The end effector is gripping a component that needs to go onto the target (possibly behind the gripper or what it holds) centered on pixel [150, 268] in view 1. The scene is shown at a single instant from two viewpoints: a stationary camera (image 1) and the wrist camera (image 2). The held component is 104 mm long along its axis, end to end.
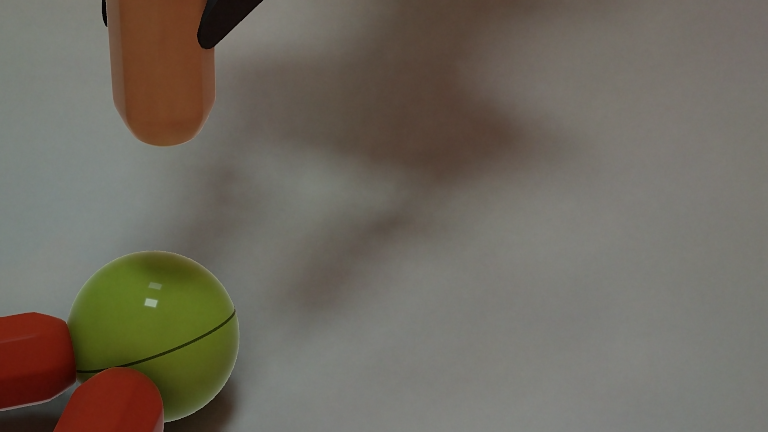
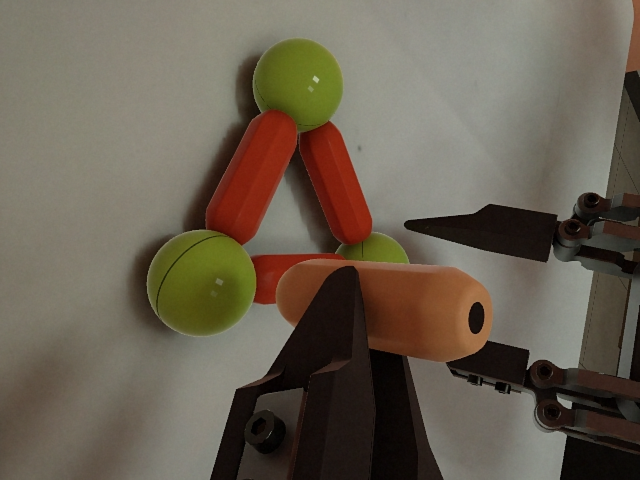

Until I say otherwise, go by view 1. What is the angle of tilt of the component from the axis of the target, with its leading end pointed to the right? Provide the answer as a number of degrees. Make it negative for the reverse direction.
1

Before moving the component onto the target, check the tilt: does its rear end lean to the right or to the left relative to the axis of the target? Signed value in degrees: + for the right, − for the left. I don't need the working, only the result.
-1

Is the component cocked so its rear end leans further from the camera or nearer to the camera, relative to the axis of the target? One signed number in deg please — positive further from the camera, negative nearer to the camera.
1

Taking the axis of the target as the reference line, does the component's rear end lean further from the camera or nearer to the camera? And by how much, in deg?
1° further
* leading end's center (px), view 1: [171, 246]
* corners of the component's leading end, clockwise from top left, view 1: [102, 232], [198, 205], [242, 260], [142, 288]
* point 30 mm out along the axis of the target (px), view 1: [146, 139]
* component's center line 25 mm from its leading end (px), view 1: [166, 136]
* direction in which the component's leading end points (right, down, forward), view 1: [-0.03, 0.82, 0.57]
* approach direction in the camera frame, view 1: [-0.05, 0.81, 0.58]
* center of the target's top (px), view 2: [233, 286]
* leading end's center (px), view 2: [231, 285]
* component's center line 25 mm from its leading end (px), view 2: [289, 293]
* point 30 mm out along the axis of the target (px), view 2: [300, 292]
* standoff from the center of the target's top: 5.1 mm
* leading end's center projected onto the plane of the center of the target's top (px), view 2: [222, 284]
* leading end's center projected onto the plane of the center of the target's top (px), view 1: [172, 266]
